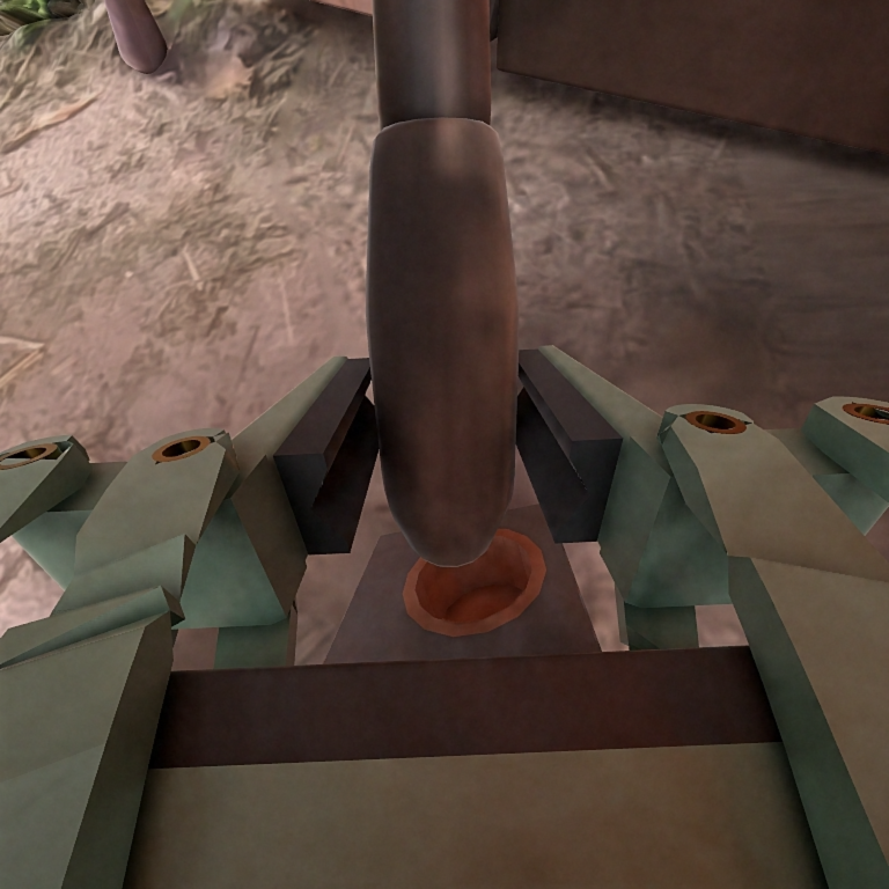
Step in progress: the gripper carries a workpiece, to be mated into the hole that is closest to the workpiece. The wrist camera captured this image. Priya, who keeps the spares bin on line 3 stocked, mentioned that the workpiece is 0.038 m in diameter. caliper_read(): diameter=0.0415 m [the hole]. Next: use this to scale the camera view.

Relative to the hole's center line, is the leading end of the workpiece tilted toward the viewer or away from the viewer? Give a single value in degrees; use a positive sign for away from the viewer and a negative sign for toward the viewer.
16
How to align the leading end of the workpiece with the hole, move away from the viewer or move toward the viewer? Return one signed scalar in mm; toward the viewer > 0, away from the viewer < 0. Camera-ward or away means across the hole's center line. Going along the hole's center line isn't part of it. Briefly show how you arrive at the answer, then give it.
Leading end at [450, 535], hole at [471, 572]
Gap along the axis ≈ 16.4 mm
Pushed straight in, it lands at [463, 573]
Its miss has a component of 1.7 px away from the viewer
Scale that way ≈ 1.9 px/mm
Offset = 1.7 / 1.9 = 0.9 mm
Answer: 0.9
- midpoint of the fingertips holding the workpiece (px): [444, 390]
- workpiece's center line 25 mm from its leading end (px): [448, 478]
